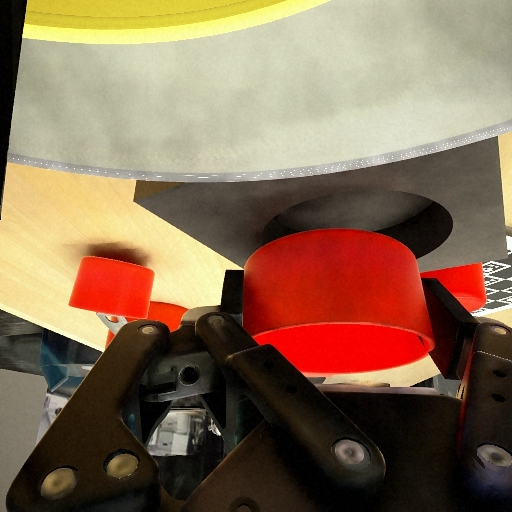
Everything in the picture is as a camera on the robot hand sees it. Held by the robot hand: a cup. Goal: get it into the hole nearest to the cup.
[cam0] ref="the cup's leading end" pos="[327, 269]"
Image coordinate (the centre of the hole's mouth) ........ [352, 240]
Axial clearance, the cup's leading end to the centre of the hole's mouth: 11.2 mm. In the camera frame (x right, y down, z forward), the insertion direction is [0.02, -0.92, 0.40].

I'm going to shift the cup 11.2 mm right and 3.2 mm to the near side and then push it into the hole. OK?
Not yet. Tilt the cup's tail end 4.4° to the far side, pivoting on its leading end. Then make that move, and slide it straight in.
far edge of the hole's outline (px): [352, 273]
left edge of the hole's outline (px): [262, 246]
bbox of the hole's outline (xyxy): [260, 189, 452, 273]
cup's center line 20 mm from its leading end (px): [329, 314]
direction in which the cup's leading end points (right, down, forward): [0.03, -0.88, 0.47]
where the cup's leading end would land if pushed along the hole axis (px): [325, 245]
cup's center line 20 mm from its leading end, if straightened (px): [329, 316]
